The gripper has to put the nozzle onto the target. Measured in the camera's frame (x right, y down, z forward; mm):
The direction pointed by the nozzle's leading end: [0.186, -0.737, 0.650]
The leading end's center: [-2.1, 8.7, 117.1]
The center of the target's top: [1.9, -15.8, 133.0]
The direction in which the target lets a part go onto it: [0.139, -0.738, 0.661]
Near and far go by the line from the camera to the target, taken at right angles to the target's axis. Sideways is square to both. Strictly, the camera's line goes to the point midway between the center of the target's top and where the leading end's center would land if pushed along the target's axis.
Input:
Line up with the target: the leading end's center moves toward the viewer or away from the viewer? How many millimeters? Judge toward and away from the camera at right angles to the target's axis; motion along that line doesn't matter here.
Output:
toward, 4 mm
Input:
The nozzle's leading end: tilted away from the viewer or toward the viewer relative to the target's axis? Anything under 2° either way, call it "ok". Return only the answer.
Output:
ok
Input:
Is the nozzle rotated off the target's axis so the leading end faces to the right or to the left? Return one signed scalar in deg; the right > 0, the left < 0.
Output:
+3
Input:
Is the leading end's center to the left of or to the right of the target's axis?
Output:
right
